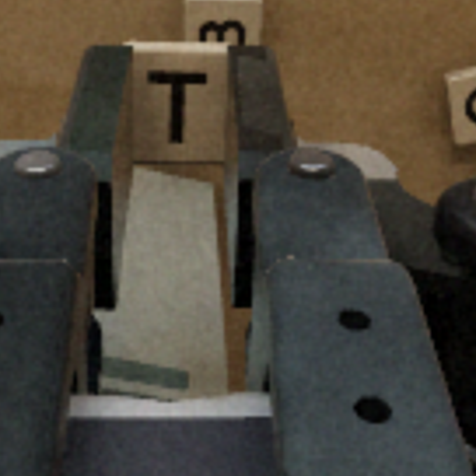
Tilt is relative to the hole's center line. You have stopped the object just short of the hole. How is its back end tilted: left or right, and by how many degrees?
Left, 12°
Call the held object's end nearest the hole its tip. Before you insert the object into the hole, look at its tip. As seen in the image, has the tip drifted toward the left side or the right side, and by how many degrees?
The right side, 12 degrees
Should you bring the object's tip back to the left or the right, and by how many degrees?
The left, 12°
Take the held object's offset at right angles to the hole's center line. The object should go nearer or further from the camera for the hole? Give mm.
Nearer, 6.3 mm.
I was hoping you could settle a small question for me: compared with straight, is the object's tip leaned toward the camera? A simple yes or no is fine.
Yes
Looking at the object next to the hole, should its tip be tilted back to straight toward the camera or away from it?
Its tip should be tilted back away from the camera.
